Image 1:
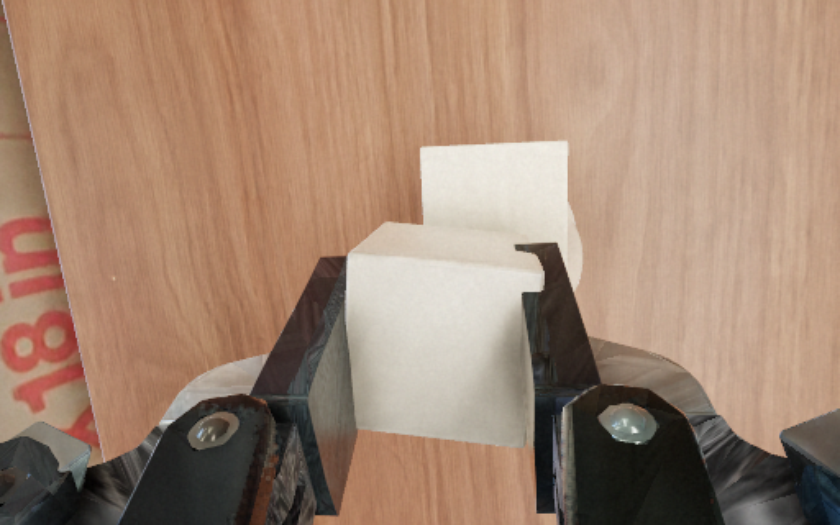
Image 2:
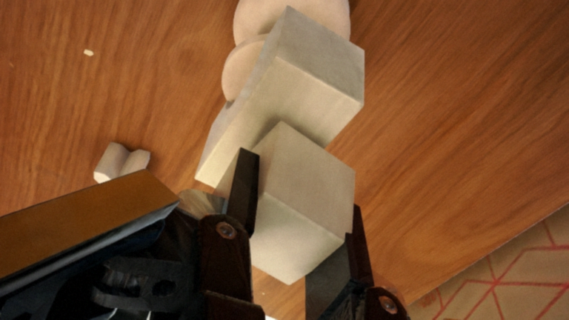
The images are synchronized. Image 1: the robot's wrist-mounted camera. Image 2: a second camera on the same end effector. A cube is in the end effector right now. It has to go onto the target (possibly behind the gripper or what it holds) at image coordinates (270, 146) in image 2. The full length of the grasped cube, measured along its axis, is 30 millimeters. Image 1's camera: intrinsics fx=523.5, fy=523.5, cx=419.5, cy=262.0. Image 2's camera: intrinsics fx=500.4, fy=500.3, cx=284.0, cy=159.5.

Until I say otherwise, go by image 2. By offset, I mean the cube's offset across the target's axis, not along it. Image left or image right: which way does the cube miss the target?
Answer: Image right
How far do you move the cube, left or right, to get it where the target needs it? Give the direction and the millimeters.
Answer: 8.2 mm left
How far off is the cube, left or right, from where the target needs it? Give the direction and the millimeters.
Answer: 8.2 mm right
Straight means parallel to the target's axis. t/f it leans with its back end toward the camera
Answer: true
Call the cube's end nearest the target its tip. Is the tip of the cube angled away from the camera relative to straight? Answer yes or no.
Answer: yes
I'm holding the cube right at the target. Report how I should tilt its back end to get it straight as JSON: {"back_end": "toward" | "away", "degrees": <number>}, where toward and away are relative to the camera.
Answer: {"back_end": "away", "degrees": 2}
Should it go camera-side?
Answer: Yes.
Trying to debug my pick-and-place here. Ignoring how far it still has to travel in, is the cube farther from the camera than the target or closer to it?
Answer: Farther
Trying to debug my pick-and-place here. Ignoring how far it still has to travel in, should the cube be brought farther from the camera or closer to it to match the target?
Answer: Closer
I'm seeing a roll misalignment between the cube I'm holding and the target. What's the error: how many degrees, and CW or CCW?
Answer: 7° CW
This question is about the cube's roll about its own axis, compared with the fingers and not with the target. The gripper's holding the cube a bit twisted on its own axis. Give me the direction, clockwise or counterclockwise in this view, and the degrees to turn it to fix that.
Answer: Counterclockwise, 8°
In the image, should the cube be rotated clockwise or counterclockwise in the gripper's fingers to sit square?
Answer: counterclockwise
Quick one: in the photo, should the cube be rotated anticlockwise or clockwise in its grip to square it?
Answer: It should be rotated anticlockwise in its grip.
